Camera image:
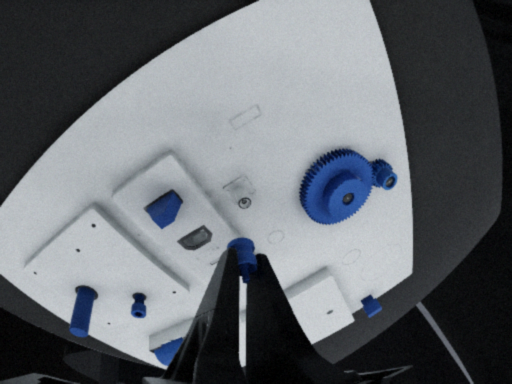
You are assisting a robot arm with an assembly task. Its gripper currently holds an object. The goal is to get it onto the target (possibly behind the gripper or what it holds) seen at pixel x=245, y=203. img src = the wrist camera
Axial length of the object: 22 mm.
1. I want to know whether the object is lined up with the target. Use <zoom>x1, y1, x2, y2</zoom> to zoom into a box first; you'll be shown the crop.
<zoom>190, 190, 310, 310</zoom>
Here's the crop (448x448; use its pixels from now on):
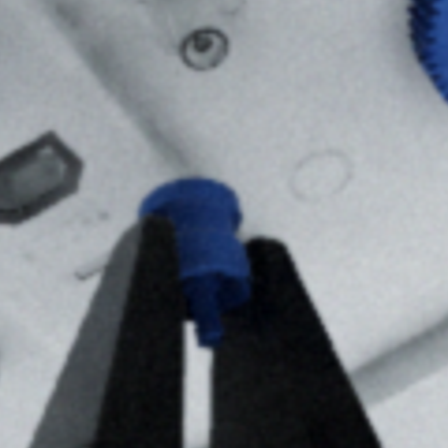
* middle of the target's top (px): (205, 50)
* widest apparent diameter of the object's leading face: 103 px
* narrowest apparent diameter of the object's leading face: 63 px
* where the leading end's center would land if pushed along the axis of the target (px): (147, 78)
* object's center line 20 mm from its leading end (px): (208, 327)
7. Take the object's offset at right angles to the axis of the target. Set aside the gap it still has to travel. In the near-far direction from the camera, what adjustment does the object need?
Move it nearer the camera.
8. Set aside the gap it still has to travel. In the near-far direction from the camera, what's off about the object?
It's too far from the camera.
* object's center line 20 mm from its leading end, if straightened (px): (221, 311)
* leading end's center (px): (187, 208)
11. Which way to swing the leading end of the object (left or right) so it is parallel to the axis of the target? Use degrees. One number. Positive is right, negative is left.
-7
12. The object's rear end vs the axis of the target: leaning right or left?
left
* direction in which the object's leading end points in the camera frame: [-0.17, -0.64, 0.75]
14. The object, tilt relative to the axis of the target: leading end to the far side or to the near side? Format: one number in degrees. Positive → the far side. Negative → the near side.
-8
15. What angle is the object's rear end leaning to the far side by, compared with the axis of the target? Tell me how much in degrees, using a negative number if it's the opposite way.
8
